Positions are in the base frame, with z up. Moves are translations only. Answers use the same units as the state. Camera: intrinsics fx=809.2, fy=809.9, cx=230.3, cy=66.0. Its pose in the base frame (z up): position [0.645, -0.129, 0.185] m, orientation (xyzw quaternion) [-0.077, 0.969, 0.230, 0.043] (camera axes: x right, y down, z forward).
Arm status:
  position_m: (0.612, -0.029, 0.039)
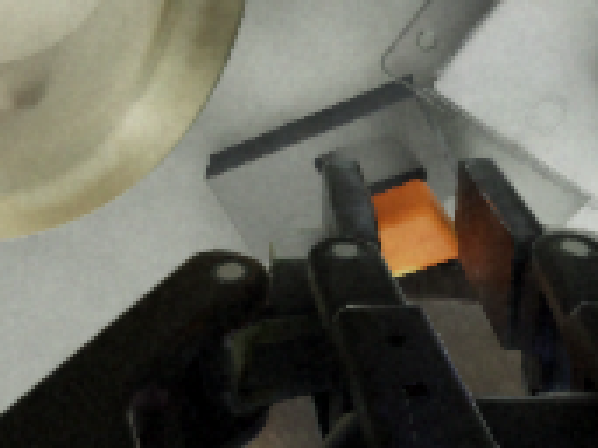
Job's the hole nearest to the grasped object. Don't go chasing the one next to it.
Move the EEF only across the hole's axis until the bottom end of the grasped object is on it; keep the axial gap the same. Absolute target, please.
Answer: (0.617, -0.027, 0.039)
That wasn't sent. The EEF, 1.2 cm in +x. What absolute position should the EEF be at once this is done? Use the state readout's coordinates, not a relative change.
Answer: (0.624, -0.029, 0.039)
